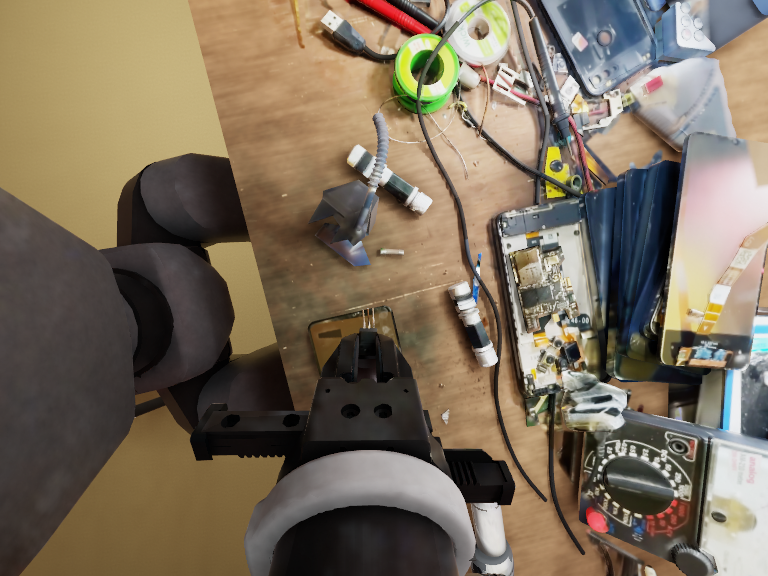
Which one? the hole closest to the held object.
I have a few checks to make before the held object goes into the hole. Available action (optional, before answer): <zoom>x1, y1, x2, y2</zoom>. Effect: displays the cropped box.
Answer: <zoom>310, 280, 410, 380</zoom>
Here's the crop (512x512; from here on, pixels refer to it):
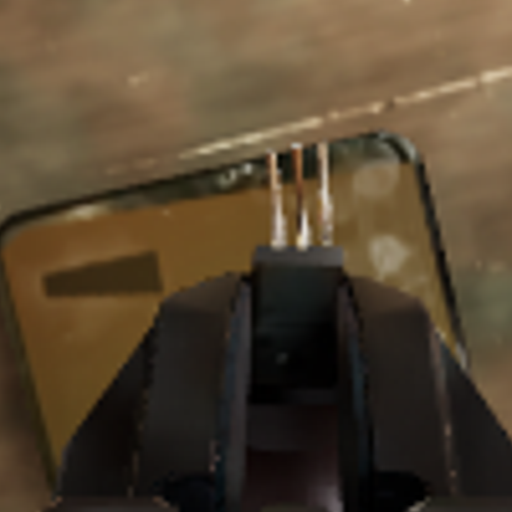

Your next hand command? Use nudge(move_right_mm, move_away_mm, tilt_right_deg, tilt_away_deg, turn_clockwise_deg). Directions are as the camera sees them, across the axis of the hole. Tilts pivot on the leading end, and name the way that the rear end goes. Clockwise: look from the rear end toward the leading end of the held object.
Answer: nudge(0.1, -1.6, -1, -3, 0)

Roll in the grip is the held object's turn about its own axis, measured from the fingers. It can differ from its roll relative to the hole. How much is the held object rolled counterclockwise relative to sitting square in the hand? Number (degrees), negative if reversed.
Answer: 0

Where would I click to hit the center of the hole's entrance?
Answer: (289, 392)

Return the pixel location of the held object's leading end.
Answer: (288, 376)

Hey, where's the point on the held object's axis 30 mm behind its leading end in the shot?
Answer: (296, 156)

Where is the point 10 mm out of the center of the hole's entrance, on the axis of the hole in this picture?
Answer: (289, 324)

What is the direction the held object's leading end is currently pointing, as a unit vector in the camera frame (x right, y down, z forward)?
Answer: [-0.05, 0.93, 0.35]

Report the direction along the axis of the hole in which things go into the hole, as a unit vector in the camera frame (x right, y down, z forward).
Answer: [-0.03, 0.91, 0.40]

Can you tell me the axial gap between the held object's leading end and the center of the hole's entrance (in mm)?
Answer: 1 mm

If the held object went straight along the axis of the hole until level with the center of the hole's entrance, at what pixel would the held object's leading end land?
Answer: (288, 384)
